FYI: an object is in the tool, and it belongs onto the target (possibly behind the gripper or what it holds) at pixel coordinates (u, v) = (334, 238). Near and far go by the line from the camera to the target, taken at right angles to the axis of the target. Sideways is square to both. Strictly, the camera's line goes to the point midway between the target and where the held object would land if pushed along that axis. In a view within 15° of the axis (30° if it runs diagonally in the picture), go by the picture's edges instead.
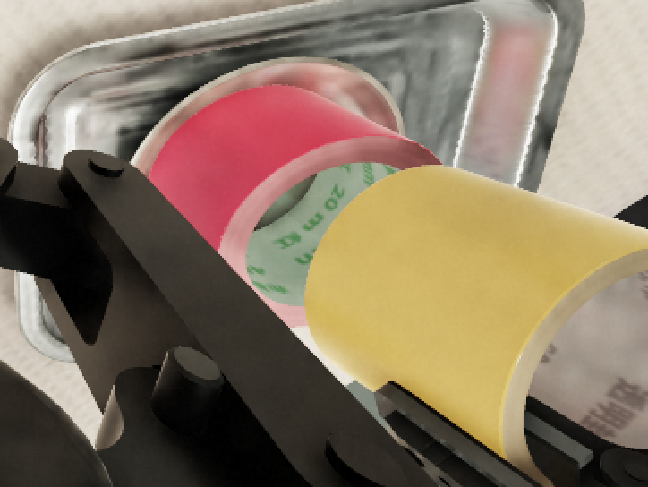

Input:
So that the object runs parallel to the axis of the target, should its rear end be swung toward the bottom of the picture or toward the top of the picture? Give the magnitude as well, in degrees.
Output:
11 degrees down

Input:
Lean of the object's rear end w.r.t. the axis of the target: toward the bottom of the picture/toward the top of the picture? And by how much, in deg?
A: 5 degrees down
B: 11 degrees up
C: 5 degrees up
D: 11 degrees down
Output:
B

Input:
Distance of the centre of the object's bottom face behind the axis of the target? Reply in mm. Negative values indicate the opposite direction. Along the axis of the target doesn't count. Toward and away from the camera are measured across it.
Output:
0.2

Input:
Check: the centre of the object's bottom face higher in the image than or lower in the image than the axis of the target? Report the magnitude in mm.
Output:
4.5 mm higher
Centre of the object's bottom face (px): [407, 274]
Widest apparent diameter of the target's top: 252 px
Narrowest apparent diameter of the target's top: 169 px
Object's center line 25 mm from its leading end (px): [492, 316]
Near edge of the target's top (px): [257, 185]
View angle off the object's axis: 60 degrees
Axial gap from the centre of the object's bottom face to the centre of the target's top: 25.7 mm
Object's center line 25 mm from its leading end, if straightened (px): [483, 326]
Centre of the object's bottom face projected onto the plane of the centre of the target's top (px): [343, 230]
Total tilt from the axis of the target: 11 degrees
